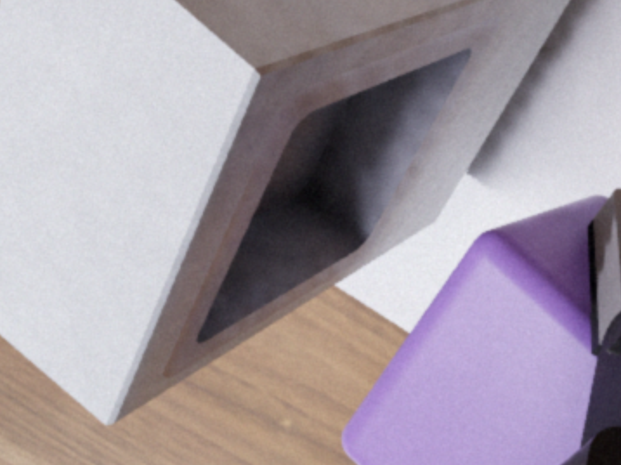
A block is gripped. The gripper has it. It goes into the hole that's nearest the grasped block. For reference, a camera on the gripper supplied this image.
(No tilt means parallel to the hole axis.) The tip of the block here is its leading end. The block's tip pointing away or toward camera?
away

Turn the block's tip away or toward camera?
toward

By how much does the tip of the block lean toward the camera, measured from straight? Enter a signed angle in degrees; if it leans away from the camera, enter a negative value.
-4°

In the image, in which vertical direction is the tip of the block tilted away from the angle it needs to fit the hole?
Up

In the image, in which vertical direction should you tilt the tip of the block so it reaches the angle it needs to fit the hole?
Down
